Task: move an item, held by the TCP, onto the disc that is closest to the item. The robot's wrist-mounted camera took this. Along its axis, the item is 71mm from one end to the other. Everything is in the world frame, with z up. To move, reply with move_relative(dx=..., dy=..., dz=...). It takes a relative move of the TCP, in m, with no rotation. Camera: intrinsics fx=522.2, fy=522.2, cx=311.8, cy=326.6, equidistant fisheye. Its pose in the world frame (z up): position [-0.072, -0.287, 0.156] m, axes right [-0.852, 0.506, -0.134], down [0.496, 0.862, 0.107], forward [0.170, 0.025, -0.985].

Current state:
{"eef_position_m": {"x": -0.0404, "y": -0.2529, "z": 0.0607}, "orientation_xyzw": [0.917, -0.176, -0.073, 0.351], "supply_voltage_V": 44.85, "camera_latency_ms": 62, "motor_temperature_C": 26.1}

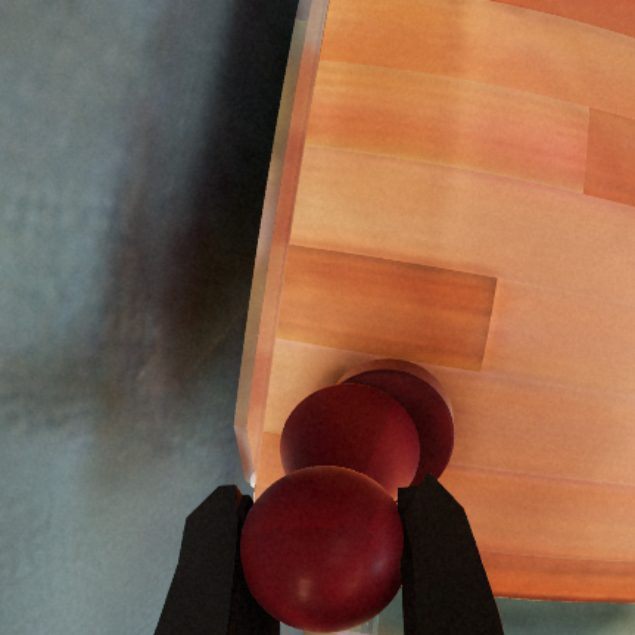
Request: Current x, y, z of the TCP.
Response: {"x": -0.0404, "y": -0.2529, "z": 0.0607}
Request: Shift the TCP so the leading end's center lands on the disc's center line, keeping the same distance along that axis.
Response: move_relative(dx=-0.0096, dy=0.0021, dz=0.0000)
